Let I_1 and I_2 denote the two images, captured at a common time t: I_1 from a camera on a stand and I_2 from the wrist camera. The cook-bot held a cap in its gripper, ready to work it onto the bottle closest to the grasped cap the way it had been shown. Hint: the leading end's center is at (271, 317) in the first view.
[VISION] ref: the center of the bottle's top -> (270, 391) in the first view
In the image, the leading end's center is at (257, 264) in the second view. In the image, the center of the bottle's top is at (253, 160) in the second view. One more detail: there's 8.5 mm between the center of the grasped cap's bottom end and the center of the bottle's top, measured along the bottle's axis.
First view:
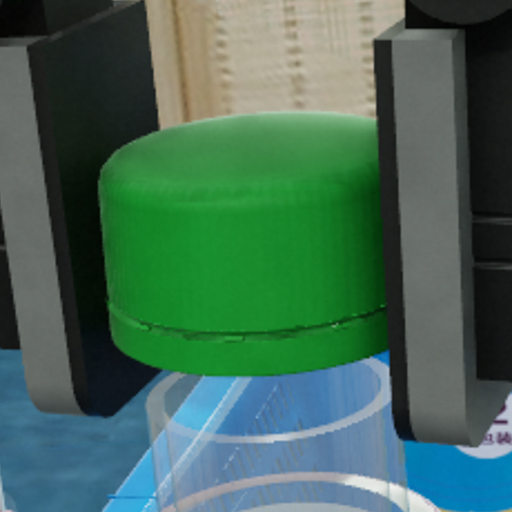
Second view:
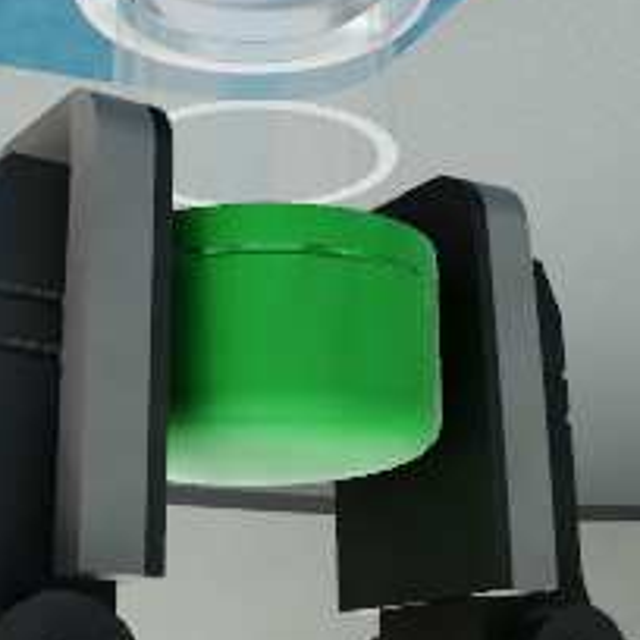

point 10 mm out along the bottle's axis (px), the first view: (260, 295)
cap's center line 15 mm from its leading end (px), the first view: (258, 165)
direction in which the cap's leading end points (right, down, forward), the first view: [0.09, 0.95, 0.29]
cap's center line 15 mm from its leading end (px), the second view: (260, 433)
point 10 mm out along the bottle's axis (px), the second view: (254, 269)
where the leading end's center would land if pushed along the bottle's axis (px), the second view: (257, 172)
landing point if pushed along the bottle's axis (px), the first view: (279, 400)

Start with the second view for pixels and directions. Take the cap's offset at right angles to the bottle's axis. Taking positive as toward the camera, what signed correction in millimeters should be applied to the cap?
+3 mm

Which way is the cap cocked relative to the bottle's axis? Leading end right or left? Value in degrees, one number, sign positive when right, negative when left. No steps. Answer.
-1

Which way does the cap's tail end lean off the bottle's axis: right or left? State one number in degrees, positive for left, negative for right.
-1

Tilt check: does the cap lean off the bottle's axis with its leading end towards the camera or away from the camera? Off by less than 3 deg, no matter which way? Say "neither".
neither

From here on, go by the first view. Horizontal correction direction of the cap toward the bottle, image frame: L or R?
L
